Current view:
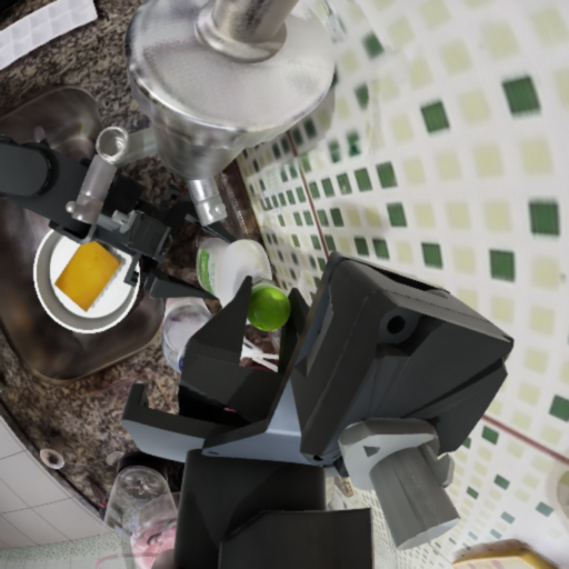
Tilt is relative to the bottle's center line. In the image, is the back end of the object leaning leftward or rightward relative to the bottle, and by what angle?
Leftward, 11.8°

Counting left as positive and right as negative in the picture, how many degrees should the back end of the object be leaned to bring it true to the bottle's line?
-11.8°

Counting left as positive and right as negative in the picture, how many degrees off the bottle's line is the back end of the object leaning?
11.8°

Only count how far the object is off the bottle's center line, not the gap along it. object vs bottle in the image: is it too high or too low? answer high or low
low

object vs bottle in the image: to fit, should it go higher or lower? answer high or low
high

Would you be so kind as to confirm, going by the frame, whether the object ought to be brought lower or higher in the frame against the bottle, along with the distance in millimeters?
Higher, 4.2 mm

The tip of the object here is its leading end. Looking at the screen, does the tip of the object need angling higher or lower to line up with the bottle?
Higher

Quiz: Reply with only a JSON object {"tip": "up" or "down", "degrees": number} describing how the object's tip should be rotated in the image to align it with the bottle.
{"tip": "up", "degrees": 6.4}

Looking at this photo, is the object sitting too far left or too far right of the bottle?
It's sitting too far left.
